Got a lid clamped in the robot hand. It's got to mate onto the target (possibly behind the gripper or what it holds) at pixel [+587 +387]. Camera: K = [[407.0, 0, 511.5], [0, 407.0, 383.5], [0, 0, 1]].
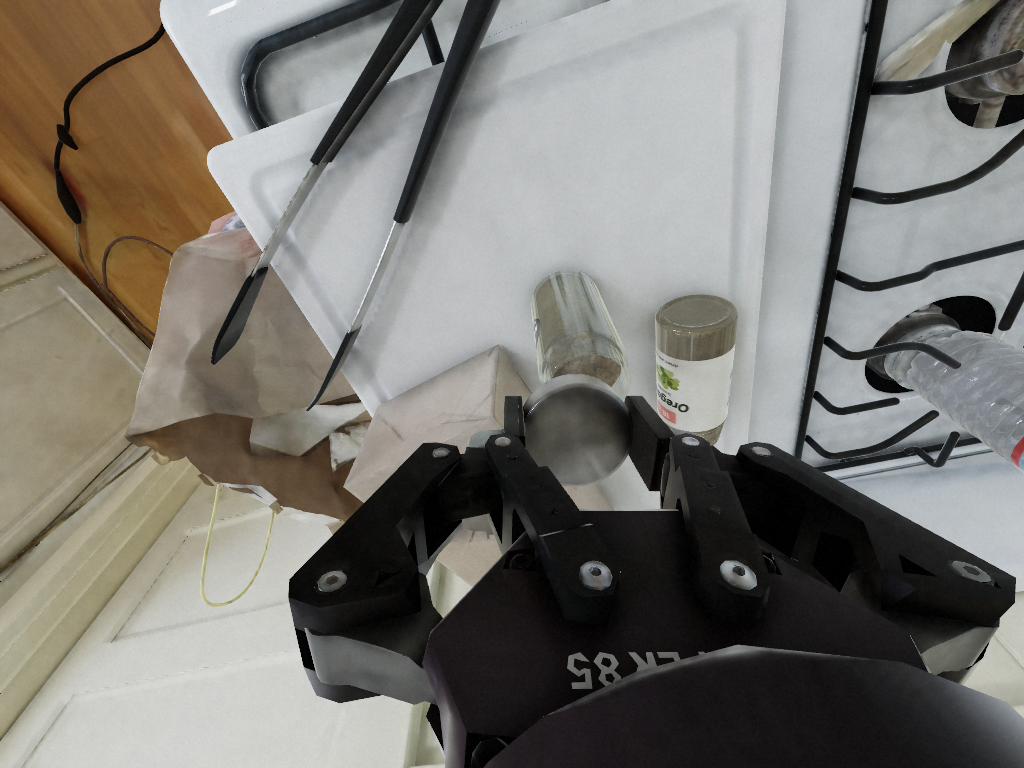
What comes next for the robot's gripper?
Tilt the lid's rear end 6° left and 19° to the far side, pivoting on its leading end. Move the lid 10.3 mm right. Then push it straight on.
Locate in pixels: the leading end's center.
(572, 424)
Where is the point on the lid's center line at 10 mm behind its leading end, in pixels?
(576, 434)
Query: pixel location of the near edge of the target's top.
(580, 352)
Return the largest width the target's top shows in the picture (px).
86 px
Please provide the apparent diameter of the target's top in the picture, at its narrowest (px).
66 px
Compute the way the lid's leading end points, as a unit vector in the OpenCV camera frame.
[-0.03, -0.29, 0.96]
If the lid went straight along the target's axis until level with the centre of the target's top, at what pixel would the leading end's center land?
(566, 393)
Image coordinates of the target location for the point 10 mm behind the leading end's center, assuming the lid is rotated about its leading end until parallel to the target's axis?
(575, 441)
